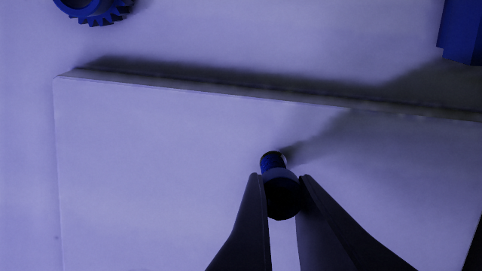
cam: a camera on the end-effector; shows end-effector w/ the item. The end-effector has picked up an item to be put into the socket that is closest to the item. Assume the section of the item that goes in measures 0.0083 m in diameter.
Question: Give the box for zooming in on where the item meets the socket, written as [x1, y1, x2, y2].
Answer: [220, 140, 320, 240]
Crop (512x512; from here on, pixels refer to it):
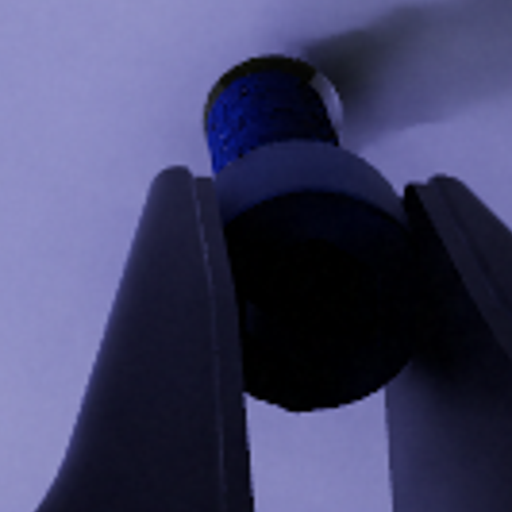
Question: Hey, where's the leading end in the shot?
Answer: (267, 126)
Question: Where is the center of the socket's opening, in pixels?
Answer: (272, 119)
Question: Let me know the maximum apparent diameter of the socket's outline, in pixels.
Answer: 135 px
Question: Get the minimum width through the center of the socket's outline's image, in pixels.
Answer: 122 px
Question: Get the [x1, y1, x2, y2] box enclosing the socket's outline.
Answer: [205, 57, 340, 181]
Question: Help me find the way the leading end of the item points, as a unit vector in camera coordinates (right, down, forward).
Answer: [0.01, -0.26, 0.97]
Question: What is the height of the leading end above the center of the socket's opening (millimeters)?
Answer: 1.4 mm
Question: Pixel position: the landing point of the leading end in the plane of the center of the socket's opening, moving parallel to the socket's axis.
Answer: (266, 118)
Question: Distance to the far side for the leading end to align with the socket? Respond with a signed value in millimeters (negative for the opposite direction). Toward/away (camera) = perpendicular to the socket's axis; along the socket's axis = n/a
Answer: +0.2
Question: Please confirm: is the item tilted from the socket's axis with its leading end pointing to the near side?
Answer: no
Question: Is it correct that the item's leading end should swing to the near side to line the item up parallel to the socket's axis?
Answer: yes
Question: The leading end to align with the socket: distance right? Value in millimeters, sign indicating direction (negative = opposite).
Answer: +0.4
